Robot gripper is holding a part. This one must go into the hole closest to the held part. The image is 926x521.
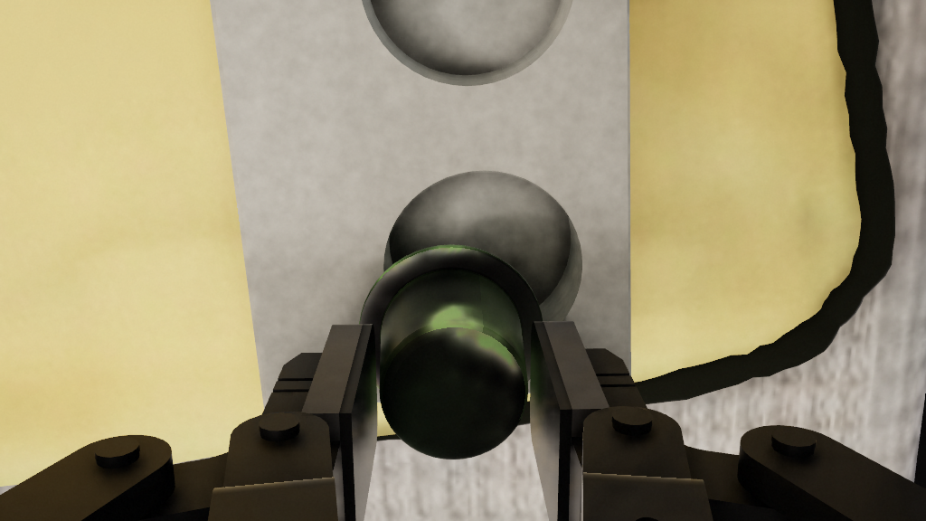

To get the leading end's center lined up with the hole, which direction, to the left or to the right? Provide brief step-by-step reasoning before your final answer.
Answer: Leading end at [451, 332], hole at [483, 268]
Gap along the axis ≈ 1.1 mm
Pushed straight in, it lands at [451, 330]
Its miss has a component of 35.4 px to the left
Scale that way ≈ 5.39 px/mm
Offset = 35.4 / 5.39 = 6.6 mm
Answer: Right
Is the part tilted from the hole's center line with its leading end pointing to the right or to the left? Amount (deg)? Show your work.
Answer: Leading end at [451, 332]
20 mm back along its center line: [453, 374]
If it were straight, that would be at [451, 377]
The difference has a component of 1.8 px to the right
At about 6.03 px/mm, that's 1.8 / 6.03 = 0.3 mm
Its rear end leans asin(0.3 / 20) = 1° that way, so its leading end points to the left
Answer: Left, 1 degree
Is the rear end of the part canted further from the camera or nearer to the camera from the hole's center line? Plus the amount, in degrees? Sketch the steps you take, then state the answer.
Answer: Leading end at [451, 332]
20 mm back along its center line: [453, 374]
If it were straight, that would be at [451, 377]
The difference has a component of 2.5 px nearer to the camera
At about 5.53 px/mm, that's 2.5 / 5.53 = 0.5 mm
Its rear end leans asin(0.5 / 20) = 1° that way, so its leading end points further from the camera
Answer: Nearer, 1 degree
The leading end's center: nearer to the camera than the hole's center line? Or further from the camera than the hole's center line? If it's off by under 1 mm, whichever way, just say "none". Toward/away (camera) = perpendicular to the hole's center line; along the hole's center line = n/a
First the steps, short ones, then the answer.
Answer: Leading end at [451, 332], hole at [483, 268]
Gap along the axis ≈ 1.1 mm
Pushed straight in, it lands at [451, 330]
Its miss has a component of 60.4 px further from the camera
Scale that way ≈ 5.08 px/mm
Offset = 60.4 / 5.08 = 11.9 mm
Answer: Further
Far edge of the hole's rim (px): [487, 360]
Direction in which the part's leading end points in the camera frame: [-0.03, -0.27, 0.96]
